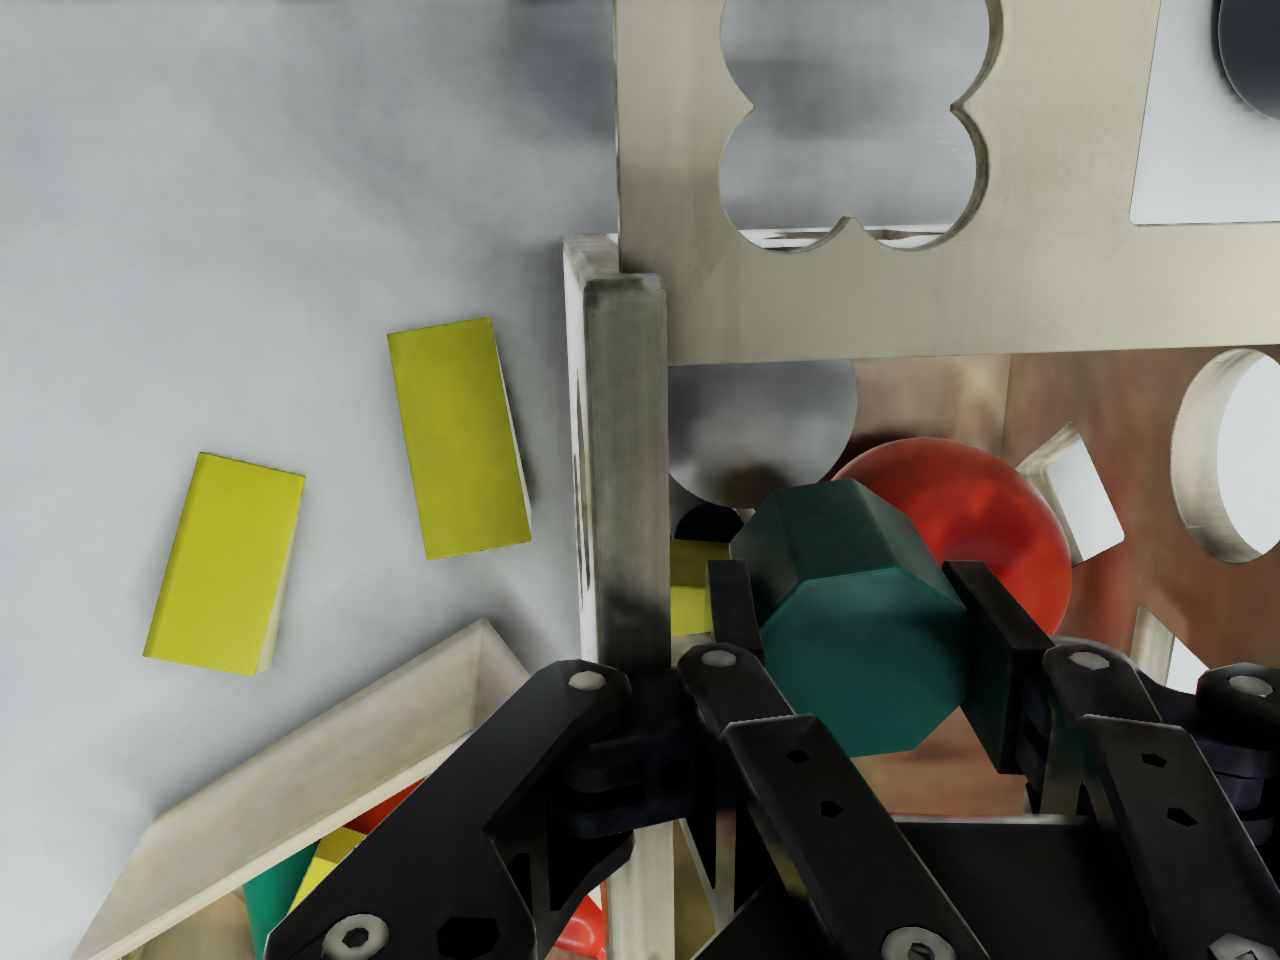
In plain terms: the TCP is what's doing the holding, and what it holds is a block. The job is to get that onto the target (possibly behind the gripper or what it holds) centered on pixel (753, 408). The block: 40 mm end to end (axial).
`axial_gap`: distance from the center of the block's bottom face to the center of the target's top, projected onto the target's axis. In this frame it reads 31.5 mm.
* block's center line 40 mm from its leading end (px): [858, 667]
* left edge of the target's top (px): [646, 410]
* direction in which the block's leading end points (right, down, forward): [0.03, -0.36, 0.93]
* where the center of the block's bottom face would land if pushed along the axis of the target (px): [784, 512]
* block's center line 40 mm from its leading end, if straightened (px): [891, 655]
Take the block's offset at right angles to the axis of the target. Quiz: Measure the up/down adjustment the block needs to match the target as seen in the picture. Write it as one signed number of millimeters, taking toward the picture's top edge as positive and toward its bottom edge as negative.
+26.6 mm
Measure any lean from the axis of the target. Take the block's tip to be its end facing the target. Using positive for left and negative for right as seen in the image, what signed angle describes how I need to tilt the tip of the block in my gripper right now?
7.8°
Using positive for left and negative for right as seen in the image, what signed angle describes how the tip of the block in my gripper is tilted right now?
-7.8°
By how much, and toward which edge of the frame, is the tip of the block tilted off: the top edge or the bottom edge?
3.3° toward the top edge
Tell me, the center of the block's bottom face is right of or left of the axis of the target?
right
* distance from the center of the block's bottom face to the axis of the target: 28.0 mm
